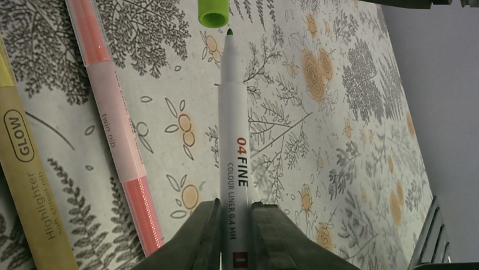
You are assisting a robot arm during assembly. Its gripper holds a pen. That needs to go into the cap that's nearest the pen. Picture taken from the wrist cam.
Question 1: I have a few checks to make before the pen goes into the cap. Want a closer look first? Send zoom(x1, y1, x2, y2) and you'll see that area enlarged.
zoom(170, 0, 290, 120)
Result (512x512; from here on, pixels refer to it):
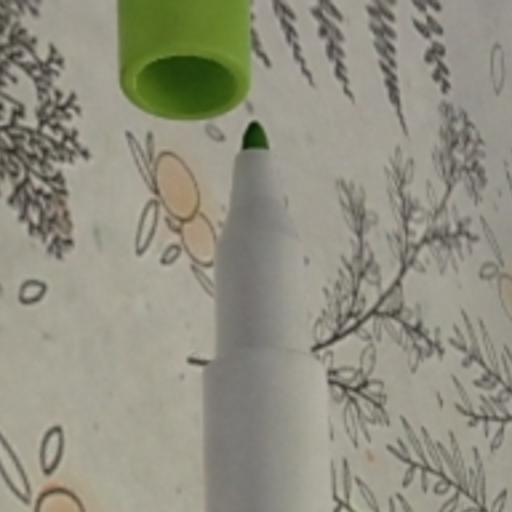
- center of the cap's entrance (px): (185, 84)
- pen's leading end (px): (254, 121)
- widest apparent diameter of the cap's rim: 100 px
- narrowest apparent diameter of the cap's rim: 56 px
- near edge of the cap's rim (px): (184, 55)
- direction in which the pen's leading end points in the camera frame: [-0.04, -0.94, 0.33]
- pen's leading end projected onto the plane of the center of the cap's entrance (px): (253, 101)
